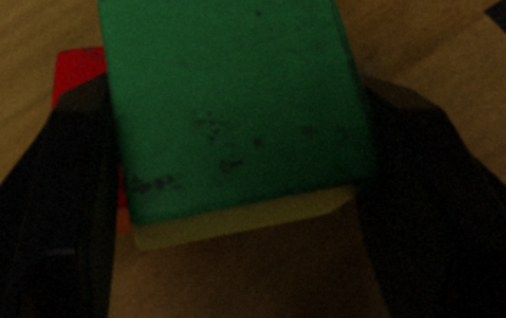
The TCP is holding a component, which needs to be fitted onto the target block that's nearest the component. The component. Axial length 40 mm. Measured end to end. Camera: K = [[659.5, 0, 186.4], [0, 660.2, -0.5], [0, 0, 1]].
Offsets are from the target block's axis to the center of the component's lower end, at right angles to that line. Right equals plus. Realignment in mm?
-22.4 mm
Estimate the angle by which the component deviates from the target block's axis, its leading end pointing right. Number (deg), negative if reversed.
-15
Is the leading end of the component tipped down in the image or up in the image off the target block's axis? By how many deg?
Up, 1°
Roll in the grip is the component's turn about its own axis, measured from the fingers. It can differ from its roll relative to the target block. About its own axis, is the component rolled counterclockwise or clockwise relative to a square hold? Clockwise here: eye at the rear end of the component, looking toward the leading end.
Counterclockwise
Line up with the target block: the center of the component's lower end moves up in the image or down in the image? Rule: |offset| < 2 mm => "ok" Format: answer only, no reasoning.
Up
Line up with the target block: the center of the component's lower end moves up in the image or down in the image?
Up
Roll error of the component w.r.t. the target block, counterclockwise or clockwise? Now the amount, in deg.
Counterclockwise, 10°
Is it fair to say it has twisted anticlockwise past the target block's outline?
Yes
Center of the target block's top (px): [126, 119]
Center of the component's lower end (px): [215, 136]
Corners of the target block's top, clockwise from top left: [53, 48], [209, 33], [213, 202], [38, 211]
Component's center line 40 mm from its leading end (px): [235, 72]
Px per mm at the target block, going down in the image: 4.1
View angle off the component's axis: 15°
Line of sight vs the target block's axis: 24°
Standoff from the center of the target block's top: 0.77 cm
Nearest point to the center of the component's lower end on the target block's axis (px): [117, 109]
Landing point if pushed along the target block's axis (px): [221, 145]
